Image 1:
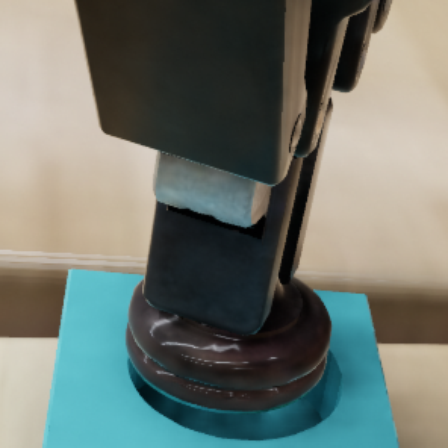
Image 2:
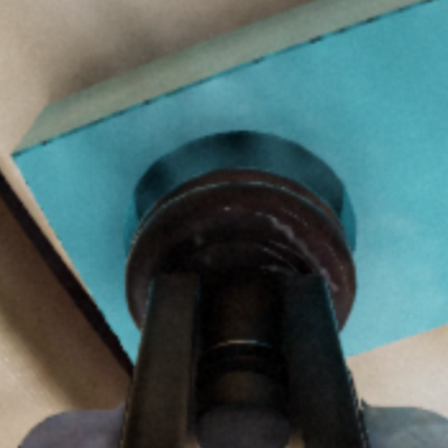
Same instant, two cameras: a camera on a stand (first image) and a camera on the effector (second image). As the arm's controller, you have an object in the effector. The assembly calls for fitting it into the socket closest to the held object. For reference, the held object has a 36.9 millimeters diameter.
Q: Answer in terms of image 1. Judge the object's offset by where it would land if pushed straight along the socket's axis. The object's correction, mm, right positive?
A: 2.4 mm

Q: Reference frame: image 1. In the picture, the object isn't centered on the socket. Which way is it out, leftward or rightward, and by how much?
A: Leftward, 2.4 mm

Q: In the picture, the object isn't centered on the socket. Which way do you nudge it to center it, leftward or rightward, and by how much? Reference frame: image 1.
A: Rightward, 2.4 mm
